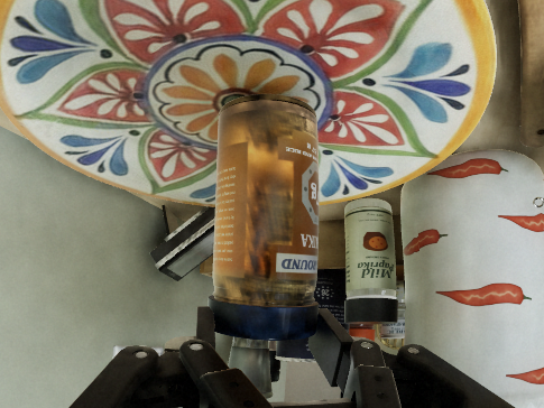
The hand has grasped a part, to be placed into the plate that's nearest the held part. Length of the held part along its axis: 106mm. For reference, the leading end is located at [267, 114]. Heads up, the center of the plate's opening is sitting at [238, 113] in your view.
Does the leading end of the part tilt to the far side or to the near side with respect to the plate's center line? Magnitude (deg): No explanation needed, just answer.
Near side, 13°

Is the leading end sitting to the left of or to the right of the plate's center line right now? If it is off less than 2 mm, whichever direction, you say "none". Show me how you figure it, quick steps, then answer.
Leading end at [267, 114], plate at [238, 113]
Gap along the axis ≈ 5.9 mm
Pushed straight in, it lands at [267, 105]
Its miss has a component of 29.6 px right
Scale that way ≈ 1.91 px/mm
Offset = 29.6 / 1.91 = 15.5 mm
Final answer: Right

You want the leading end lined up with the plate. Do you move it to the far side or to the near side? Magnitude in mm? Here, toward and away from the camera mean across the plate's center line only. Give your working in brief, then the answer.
Leading end at [267, 114], plate at [238, 113]
Gap along the axis ≈ 5.9 mm
Pushed straight in, it lands at [267, 105]
Its miss has a component of 9.4 px to the near side
Scale that way ≈ 1.12 px/mm
Offset = 9.4 / 1.12 = 8.4 mm
Final answer: Far side, 8.4 mm

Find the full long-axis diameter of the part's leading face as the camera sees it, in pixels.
97 px

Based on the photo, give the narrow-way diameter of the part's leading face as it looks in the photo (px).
39 px

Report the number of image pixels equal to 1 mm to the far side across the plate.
1.1

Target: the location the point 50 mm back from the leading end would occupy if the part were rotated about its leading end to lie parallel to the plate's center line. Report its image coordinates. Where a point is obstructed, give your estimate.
[268, 204]
